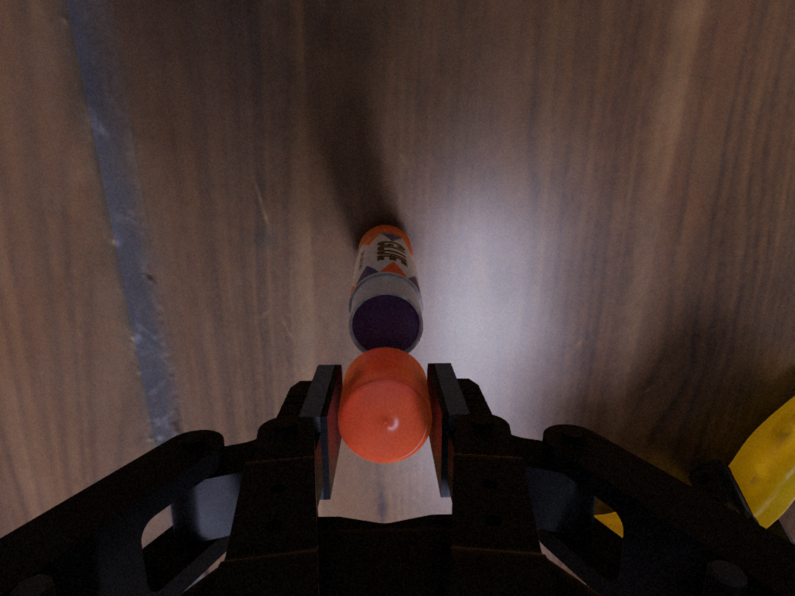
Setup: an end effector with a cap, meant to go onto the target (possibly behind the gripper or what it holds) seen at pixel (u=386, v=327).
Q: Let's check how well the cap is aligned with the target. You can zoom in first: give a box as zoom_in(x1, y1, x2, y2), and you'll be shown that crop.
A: zoom_in(260, 210, 540, 490)
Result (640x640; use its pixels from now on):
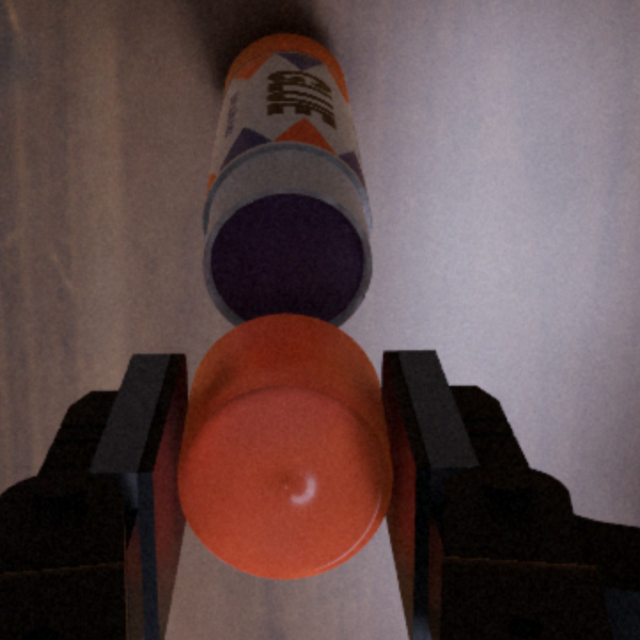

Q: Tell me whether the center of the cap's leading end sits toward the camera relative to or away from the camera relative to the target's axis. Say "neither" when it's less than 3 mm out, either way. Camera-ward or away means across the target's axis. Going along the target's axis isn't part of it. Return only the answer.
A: away

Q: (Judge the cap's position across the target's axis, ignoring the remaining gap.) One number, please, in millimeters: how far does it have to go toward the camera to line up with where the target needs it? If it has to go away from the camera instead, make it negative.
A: +15.8 mm

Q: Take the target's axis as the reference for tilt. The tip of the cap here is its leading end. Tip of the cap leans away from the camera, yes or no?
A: Yes

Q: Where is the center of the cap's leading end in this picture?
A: [286, 405]

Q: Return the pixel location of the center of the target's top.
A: [287, 267]

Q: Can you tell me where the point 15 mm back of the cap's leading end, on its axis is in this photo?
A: [285, 450]

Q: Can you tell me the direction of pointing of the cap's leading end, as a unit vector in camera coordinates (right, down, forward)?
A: [-0.02, -0.22, 0.98]

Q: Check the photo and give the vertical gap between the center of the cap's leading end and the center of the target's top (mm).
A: 12.0

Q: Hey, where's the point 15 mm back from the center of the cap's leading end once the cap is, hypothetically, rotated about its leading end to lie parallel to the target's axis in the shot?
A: [286, 465]
